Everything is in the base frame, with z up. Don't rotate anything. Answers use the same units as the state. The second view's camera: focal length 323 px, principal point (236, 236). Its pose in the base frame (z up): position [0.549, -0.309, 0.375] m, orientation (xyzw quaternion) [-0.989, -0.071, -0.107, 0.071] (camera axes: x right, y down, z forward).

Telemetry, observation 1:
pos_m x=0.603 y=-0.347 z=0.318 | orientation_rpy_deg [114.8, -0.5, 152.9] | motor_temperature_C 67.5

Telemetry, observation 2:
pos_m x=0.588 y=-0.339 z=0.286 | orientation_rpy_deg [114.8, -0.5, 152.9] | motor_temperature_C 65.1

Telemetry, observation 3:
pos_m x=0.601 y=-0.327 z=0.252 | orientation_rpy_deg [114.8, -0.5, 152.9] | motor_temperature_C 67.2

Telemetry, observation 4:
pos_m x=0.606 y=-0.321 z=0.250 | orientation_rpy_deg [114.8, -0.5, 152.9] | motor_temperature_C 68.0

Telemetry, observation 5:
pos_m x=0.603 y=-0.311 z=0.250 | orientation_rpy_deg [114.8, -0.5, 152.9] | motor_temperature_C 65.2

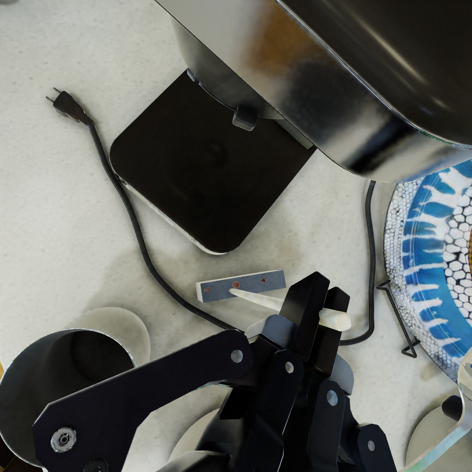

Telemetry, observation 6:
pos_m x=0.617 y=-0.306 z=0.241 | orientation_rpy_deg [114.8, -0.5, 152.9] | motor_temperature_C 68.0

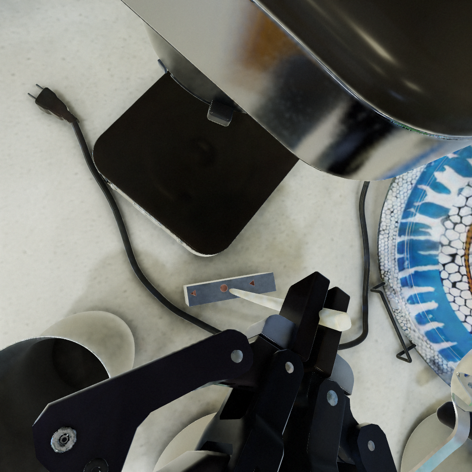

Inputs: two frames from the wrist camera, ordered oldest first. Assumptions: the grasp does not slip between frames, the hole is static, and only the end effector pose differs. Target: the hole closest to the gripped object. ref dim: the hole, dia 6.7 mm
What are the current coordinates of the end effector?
x=0.617 y=-0.306 z=0.241
